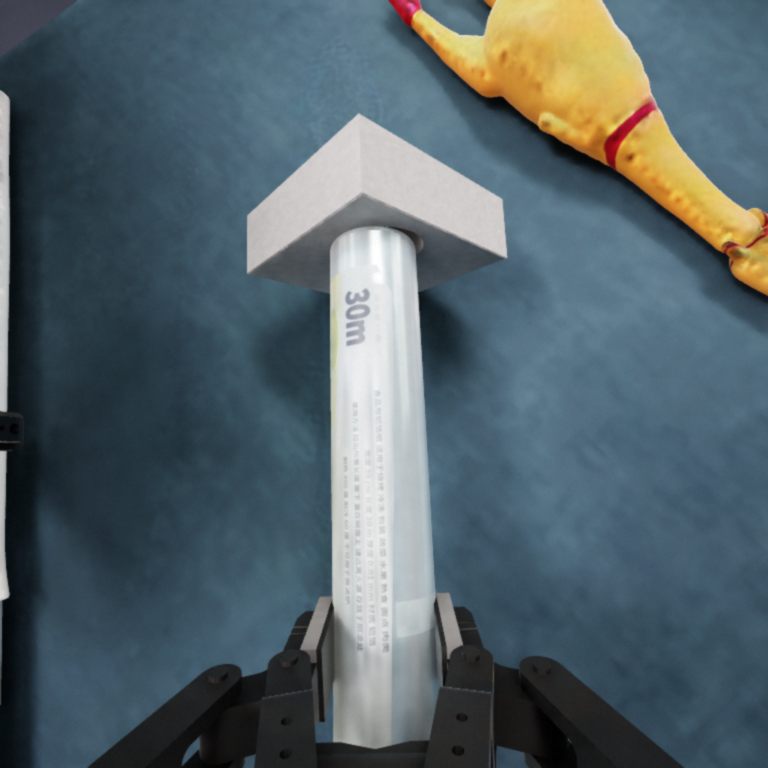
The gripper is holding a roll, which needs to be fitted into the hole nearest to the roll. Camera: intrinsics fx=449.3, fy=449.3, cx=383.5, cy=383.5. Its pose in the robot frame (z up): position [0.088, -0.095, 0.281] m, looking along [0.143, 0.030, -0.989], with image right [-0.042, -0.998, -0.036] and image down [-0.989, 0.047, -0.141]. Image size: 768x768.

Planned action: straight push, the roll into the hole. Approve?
No. Tilt the roll's back end 5 degrees to the far side, pivoting on its leading end. Move the roll 4 mm right and 4 mm to the far side. Then slide it straight in.
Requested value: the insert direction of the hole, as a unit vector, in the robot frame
[1.00, 0.00, 0.00]
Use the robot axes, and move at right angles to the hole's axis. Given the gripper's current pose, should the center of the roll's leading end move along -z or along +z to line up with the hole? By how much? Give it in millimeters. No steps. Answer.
-z, 4 mm
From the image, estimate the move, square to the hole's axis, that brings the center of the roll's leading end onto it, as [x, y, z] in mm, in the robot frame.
[0.0, -3.4, -3.7]
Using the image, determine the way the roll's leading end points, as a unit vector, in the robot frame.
[1.00, 0.00, -0.09]
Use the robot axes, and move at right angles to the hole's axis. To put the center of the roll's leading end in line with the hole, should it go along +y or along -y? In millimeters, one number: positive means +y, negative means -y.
-3
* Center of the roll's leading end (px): (372, 247)
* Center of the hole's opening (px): (380, 247)
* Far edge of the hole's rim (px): (380, 264)
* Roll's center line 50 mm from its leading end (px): (376, 354)
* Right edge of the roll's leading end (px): (414, 246)
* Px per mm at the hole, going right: 2.2
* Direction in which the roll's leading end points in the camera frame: [-0.04, -0.97, 0.23]
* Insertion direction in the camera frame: [-0.04, -0.99, 0.14]
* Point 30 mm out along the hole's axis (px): (383, 311)
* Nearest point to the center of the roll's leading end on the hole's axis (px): (380, 250)
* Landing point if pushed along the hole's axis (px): (372, 244)
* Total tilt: 5 degrees
